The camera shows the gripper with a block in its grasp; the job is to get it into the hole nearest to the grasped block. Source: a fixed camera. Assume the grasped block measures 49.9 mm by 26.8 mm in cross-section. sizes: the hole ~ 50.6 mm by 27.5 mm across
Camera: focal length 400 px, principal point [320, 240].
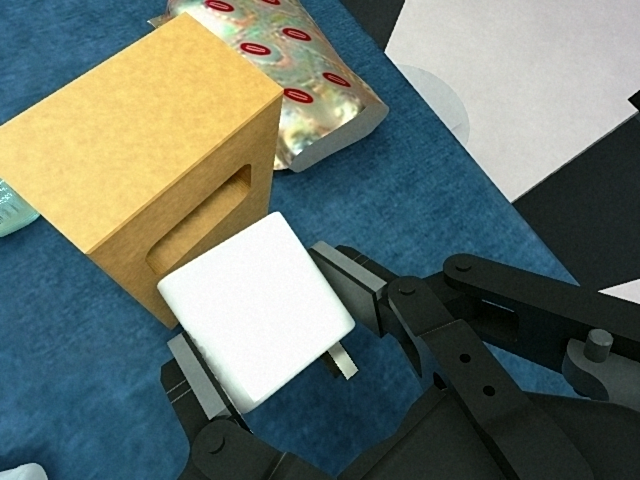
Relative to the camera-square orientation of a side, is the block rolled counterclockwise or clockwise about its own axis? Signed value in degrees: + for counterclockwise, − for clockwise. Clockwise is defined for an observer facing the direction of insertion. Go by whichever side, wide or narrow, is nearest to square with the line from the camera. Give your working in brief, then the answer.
Across its leading end, its midline runs from [157, 288] to [274, 217]
Square to the camera, that would run from [159, 289] to [276, 214]
So it's rolled about 10° clockwise
Answer: -10
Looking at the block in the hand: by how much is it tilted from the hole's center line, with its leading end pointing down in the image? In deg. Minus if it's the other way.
-15
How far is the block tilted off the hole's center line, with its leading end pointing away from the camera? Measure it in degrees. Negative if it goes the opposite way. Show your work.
If it were straight, the block would be seen about 75° from end-on
It's seen about 81° from end-on
Its back end leans 81 - 75 = 6° farther from the camera, so its leading end points closer to the camera
Answer: -6
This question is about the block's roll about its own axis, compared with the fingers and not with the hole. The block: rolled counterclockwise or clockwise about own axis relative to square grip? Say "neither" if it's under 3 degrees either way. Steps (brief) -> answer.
Across its leading end, its midline runs from [157, 288] to [274, 217]
Square in the fingers, that would run from [157, 288] to [275, 217]
So it's rolled about 1° clockwise
Answer: neither
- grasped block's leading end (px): [219, 250]
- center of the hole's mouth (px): [204, 219]
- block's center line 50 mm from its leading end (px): [296, 363]
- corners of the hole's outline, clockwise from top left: [141, 255], [251, 157], [250, 193], [158, 279]
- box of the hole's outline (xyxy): [141, 157, 251, 279]
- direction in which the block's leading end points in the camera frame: [-0.57, -0.82, 0.04]
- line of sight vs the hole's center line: 70 degrees
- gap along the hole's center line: 11.8 mm
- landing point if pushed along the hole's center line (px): [196, 230]
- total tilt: 16 degrees
